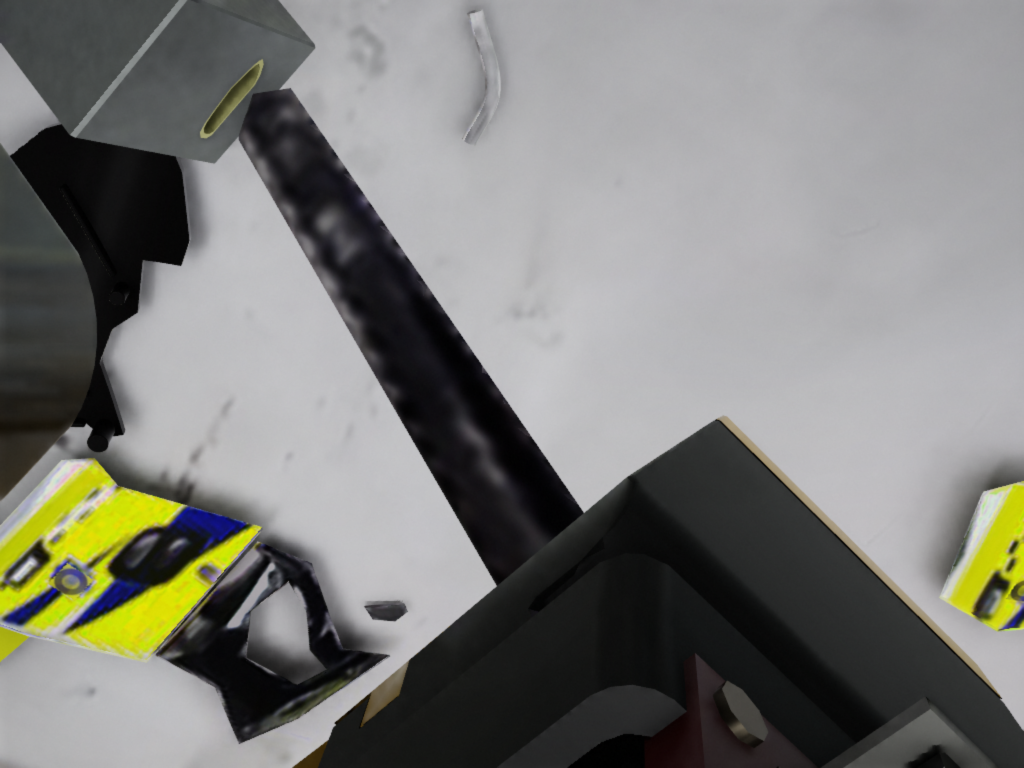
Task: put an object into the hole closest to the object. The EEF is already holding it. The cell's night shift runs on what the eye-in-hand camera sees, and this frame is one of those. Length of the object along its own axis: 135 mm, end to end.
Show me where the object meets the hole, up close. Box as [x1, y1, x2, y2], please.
[110, 0, 480, 370]
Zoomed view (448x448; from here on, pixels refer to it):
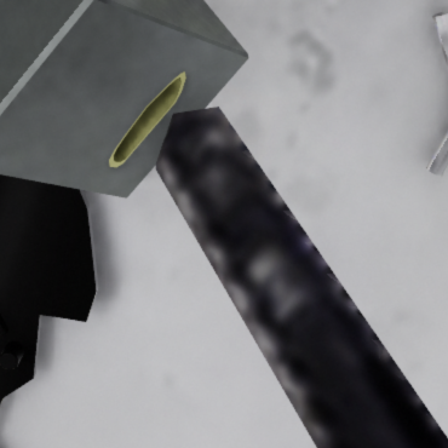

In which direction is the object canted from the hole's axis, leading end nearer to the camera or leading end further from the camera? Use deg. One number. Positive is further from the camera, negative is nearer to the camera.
11

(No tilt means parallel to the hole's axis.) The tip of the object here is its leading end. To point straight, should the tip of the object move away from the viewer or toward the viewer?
toward

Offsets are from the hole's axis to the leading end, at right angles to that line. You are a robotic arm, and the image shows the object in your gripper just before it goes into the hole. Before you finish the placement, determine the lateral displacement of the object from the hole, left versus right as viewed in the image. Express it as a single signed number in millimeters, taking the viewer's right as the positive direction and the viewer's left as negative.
+2 mm

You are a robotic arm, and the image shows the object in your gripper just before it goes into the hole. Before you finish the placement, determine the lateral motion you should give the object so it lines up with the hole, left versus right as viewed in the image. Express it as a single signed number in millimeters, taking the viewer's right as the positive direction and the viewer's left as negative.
-2 mm

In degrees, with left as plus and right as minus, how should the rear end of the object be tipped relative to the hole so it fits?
-5°

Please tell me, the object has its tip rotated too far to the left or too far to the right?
Too far to the right.

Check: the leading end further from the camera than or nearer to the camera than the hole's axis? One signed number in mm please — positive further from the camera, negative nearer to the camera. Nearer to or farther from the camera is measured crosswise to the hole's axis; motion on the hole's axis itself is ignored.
-4

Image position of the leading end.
(172,119)

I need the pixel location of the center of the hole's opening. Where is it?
(147,120)

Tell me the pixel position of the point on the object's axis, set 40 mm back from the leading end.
(336,373)

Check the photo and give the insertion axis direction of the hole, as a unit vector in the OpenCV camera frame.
[-0.61, -0.76, 0.21]

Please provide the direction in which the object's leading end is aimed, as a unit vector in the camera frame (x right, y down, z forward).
[-0.52, -0.76, 0.38]

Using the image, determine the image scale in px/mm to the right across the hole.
8.4

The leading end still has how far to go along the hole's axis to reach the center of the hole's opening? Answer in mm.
4 mm

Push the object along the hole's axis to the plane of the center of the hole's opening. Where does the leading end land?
(153,95)

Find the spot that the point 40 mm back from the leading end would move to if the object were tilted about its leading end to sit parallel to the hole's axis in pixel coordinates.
(377,376)
